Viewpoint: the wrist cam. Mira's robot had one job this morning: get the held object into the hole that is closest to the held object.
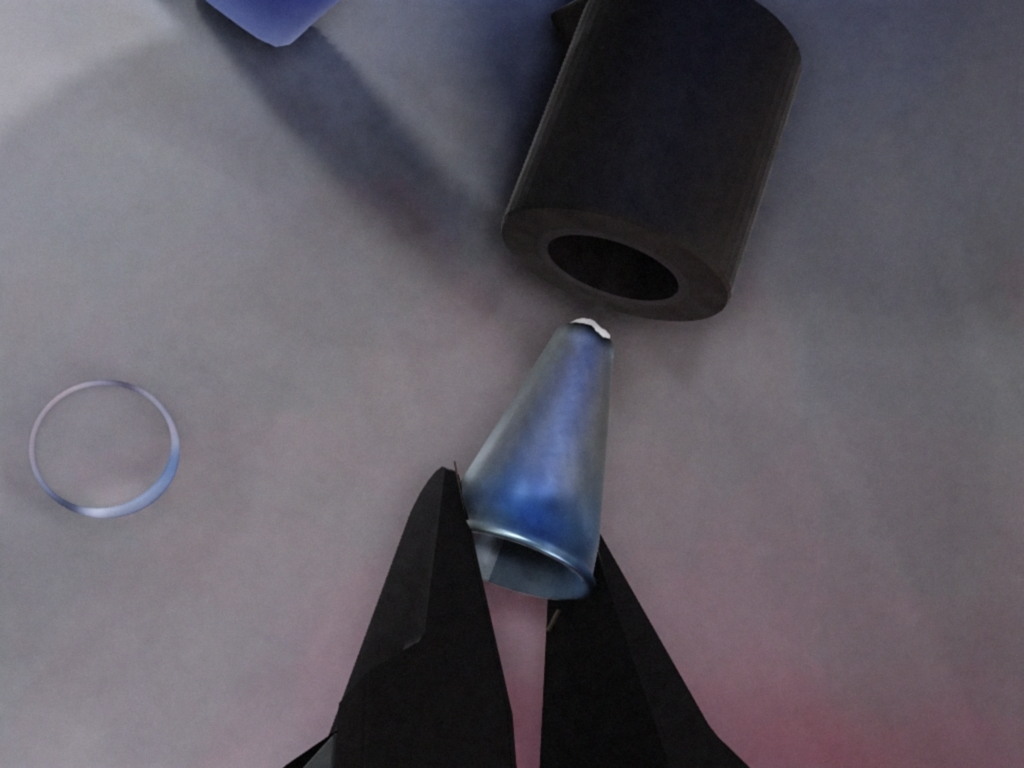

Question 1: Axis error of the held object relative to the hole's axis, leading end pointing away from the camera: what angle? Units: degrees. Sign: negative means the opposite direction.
13
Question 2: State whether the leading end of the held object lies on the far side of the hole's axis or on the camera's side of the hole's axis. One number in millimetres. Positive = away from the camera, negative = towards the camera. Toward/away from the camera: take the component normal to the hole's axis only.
-5.8
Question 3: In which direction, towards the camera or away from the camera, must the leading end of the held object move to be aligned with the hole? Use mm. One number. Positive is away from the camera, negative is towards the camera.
5.8
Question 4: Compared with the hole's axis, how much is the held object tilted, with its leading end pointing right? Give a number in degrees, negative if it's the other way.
-1
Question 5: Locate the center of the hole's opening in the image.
(612, 269)
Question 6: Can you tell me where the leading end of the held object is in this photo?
(590, 326)
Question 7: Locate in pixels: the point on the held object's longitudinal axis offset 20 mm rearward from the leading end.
(540, 476)
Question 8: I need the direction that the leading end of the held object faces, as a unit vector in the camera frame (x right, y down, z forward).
[0.31, -0.84, 0.44]
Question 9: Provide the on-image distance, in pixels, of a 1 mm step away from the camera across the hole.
2.9
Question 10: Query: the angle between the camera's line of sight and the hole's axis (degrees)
68
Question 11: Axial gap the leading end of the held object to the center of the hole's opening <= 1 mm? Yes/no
no
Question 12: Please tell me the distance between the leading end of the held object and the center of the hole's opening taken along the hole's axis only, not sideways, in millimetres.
10.0
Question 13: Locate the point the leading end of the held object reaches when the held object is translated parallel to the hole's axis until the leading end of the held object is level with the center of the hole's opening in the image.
(616, 251)
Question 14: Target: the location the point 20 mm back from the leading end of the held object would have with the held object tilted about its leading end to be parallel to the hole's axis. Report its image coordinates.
(534, 485)
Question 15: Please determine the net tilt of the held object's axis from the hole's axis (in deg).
13
